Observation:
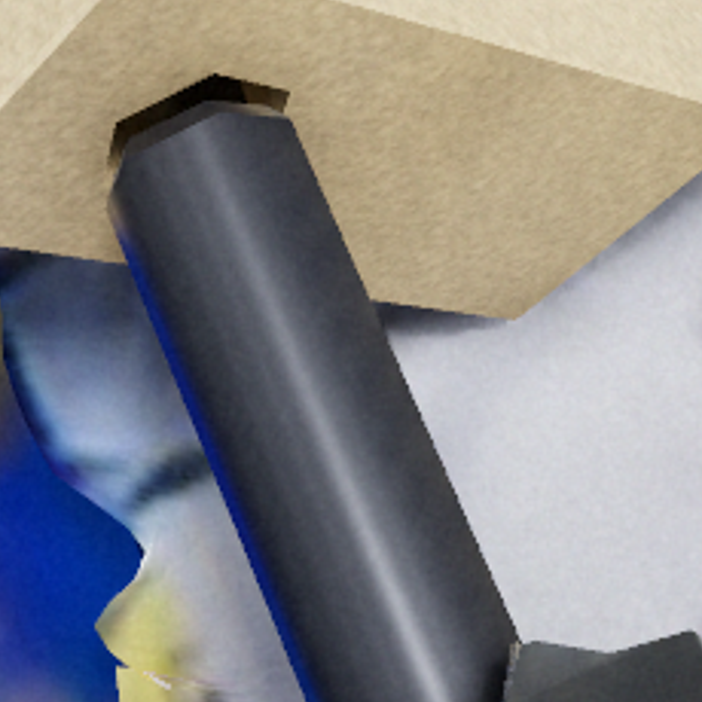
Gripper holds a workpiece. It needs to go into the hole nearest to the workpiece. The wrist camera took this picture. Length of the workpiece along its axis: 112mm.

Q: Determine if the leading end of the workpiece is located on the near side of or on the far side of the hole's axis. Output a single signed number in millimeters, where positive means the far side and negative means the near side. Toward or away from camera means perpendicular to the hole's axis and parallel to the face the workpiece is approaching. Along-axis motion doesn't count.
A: -1.9
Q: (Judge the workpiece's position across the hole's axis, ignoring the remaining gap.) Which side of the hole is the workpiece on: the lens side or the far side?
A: the lens side
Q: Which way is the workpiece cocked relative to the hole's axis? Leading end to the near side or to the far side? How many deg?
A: 8.4 deg to the near side
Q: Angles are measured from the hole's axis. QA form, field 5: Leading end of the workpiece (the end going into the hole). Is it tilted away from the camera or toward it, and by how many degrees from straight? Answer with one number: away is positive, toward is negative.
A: -8.4°
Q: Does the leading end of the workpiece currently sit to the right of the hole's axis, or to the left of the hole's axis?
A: left
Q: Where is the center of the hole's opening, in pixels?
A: (195, 139)
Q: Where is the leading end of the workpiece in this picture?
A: (188, 142)
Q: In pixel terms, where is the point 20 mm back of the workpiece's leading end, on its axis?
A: (279, 357)
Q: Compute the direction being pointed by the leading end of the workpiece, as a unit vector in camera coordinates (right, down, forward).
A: [-0.37, -0.88, 0.30]
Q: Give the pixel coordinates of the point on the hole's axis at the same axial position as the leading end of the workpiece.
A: (200, 150)
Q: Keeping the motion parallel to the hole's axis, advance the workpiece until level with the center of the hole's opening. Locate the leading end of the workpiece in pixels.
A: (183, 130)
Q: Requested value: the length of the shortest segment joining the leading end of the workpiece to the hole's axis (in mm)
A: 2.0
